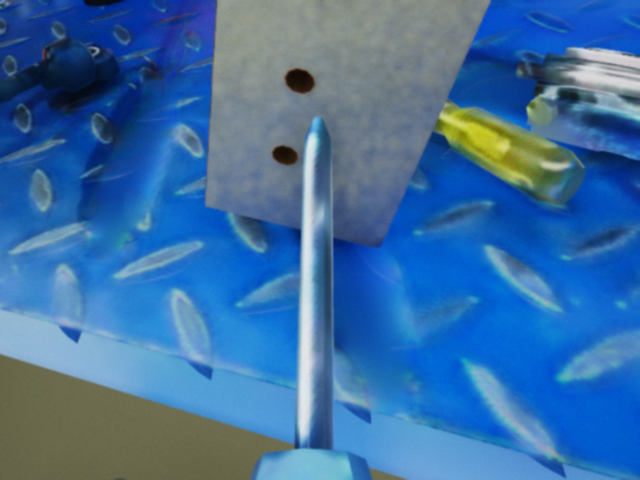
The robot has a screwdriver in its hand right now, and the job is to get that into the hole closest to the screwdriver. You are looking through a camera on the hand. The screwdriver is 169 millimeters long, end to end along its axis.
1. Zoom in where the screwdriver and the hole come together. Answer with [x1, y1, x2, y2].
[240, 20, 440, 220]
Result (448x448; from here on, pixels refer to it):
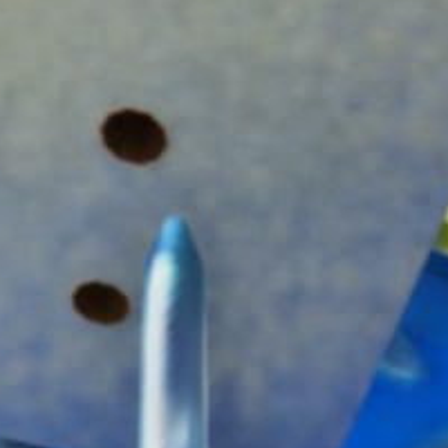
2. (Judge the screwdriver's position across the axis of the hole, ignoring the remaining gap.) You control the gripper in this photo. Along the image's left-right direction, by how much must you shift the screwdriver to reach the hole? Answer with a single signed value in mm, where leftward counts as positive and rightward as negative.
+6.5 mm
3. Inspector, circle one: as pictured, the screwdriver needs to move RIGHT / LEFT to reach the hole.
Left
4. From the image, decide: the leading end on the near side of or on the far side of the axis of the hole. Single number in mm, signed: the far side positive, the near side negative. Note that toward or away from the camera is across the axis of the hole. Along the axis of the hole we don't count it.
-3.6
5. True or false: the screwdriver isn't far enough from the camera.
True
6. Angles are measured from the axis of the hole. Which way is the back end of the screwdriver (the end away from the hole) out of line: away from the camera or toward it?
Away from the camera
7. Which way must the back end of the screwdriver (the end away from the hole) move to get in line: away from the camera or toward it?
Toward it
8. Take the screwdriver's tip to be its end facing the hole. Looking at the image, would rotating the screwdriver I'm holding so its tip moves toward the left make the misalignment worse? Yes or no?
Yes
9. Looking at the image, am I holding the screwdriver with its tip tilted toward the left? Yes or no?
Yes
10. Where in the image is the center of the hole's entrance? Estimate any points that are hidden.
(134, 137)
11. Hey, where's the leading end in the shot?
(174, 223)
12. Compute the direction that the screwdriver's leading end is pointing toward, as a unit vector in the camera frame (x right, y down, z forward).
[0.00, -0.83, 0.55]
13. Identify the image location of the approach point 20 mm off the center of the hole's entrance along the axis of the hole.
(100, 243)
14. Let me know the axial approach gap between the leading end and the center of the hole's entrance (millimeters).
18.2
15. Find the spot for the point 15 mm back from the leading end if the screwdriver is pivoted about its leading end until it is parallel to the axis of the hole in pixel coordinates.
(151, 319)
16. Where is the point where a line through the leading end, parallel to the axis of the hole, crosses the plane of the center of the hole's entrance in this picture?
(198, 126)
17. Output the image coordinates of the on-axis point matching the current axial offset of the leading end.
(104, 233)
